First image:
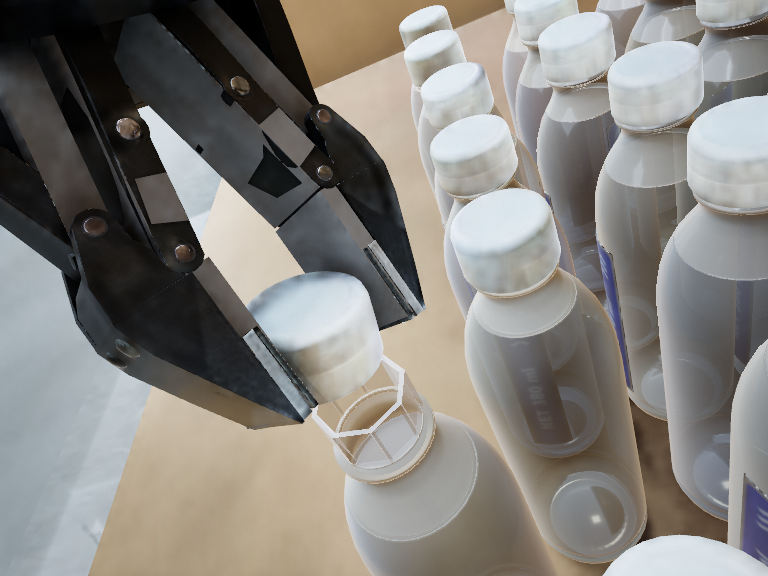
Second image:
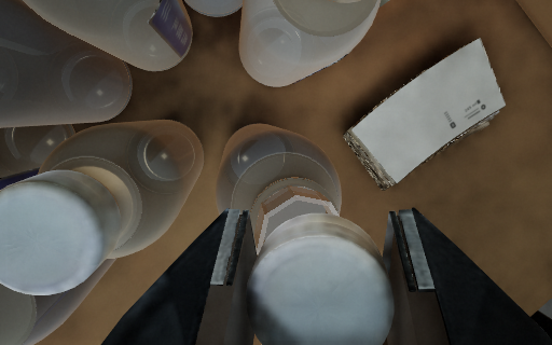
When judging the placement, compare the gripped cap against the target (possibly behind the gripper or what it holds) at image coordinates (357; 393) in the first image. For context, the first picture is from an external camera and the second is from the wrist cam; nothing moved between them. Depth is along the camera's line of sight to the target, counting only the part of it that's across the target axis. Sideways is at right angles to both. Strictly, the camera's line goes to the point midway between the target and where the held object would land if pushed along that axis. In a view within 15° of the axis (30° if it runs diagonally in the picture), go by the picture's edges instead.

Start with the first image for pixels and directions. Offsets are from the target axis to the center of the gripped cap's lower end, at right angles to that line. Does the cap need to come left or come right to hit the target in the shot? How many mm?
Right, 3.3 mm
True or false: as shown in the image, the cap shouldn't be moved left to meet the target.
True
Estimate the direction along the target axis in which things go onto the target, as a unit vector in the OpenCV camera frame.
[0.37, 0.70, 0.61]
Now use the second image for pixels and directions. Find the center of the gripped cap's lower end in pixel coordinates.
[319, 273]
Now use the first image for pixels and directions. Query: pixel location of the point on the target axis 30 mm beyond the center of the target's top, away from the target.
[305, 315]
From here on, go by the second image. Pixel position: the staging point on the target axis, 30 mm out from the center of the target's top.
[330, 288]
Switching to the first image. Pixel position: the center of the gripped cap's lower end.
[320, 362]
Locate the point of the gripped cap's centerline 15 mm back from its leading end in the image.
[303, 313]
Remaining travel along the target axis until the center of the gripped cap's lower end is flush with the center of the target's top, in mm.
13.0 mm
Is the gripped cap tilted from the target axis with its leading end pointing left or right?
Left
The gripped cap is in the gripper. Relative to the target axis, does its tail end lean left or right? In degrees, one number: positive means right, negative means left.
+13.0
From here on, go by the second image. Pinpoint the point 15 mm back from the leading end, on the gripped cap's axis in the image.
[318, 302]
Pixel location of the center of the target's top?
[303, 240]
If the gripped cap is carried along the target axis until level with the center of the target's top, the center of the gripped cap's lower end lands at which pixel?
[308, 255]
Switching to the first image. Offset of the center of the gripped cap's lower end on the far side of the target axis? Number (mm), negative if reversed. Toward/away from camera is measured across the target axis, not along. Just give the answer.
+3.4
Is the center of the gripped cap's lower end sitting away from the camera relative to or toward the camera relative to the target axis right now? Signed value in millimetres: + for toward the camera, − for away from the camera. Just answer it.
-3.4
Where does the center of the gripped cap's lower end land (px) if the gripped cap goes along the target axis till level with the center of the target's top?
[342, 393]
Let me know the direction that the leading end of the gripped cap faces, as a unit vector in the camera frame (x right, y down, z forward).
[0.21, 0.84, 0.50]
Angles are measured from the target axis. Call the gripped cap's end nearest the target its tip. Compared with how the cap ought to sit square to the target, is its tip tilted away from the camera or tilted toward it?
Toward it
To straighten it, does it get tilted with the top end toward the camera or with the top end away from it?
Top toward
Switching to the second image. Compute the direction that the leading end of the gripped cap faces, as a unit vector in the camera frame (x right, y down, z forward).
[0.13, -0.14, 0.98]
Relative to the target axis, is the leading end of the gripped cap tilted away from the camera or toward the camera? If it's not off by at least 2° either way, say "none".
Away
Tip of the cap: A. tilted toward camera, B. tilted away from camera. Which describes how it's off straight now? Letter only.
B
